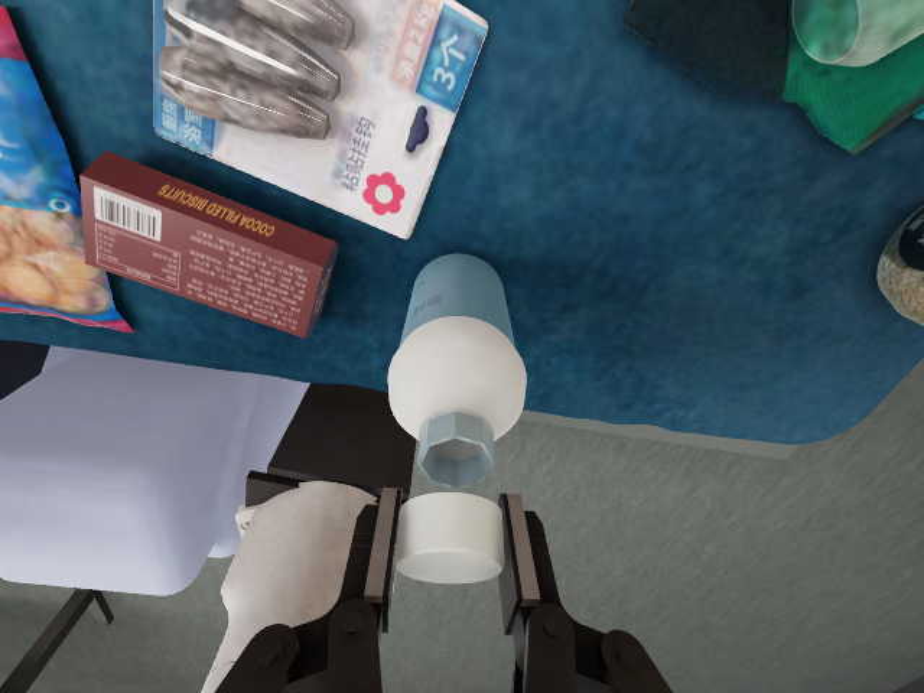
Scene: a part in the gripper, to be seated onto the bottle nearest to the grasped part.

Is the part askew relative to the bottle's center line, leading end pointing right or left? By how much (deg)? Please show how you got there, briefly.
Leading end at [451, 514]
10 mm back along its center line: [450, 544]
If it were straight, that would be at [450, 541]
The difference has a component of 0.4 px left
At about 3.0 px/mm, that's 0.4 / 3.0 = 0.1 mm
Its tail end leans asin(0.1 / 10) = 1° that way, so its leading end points right
Final answer: right, 1°
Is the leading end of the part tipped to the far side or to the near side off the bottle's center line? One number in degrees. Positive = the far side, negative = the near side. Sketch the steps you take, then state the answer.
If it were straight, the part would be seen about 55° from end-on
It's seen about 69° from end-on
Its tail end leans 69 - 55 = 14° to the far side, so its leading end points to the near side
Final answer: -14
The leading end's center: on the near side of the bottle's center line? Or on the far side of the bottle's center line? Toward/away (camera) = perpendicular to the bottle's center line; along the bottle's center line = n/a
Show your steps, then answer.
Leading end at [451, 514], bottle at [456, 463]
Gap along the axis ≈ 20.9 mm
Pushed straight on, it lands at [452, 467]
Its miss has a component of 4.3 px to the far side
Scale that way ≈ 1.75 px/mm
Offset = 4.3 / 1.75 = 2.5 mm
Final answer: far side
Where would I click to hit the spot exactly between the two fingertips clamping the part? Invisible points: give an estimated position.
[449, 520]
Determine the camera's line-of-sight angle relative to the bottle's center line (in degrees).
48°
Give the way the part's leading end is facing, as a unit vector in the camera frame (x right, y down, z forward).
[0.01, -0.72, 0.70]
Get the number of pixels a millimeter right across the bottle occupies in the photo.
2.5
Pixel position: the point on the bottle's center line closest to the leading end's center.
[455, 510]
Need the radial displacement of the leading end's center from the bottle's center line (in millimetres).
3.0 mm
